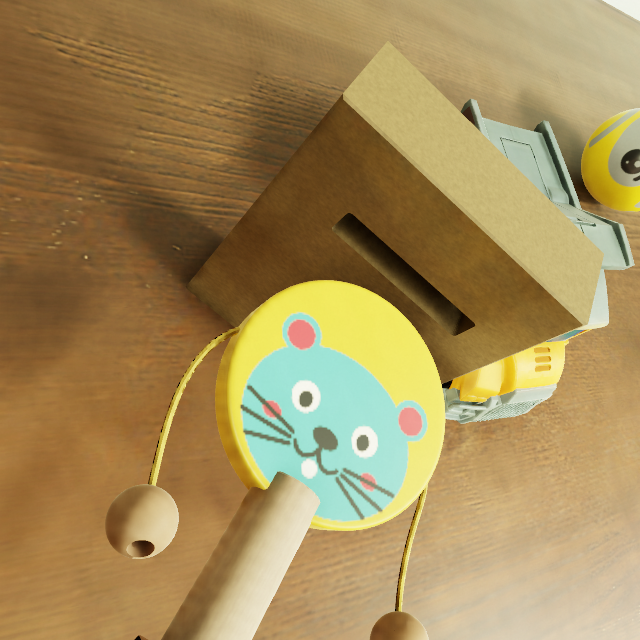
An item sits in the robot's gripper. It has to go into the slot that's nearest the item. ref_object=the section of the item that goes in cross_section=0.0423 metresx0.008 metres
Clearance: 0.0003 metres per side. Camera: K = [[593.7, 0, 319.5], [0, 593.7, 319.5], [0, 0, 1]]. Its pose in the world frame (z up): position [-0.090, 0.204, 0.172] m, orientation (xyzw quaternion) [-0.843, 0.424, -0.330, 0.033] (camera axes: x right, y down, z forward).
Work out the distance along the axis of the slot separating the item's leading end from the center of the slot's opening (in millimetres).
14.3

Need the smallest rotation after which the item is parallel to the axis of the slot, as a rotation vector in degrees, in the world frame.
[0, 5, -2]

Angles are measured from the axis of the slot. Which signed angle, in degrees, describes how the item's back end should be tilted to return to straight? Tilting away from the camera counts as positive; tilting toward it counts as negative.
-6°

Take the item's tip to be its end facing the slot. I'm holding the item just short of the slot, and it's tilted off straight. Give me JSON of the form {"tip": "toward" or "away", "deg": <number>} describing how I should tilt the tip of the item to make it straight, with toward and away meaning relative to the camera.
{"tip": "away", "deg": 6}

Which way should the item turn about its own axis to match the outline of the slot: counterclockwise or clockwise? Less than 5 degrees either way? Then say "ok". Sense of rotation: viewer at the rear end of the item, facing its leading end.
ok

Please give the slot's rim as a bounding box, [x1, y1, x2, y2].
[330, 211, 477, 336]

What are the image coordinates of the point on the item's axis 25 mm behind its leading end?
(339, 398)

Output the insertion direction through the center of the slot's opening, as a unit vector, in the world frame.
[1.00, 0.00, 0.00]

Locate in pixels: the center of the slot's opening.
(404, 277)

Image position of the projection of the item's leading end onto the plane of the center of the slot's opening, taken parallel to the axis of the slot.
(407, 271)

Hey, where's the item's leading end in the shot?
(386, 311)

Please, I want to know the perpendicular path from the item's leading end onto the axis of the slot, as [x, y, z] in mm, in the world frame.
[0.0, -1.0, -2.2]

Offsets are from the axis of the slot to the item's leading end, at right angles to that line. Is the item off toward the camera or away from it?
toward

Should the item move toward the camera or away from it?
away

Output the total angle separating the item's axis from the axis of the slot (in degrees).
6
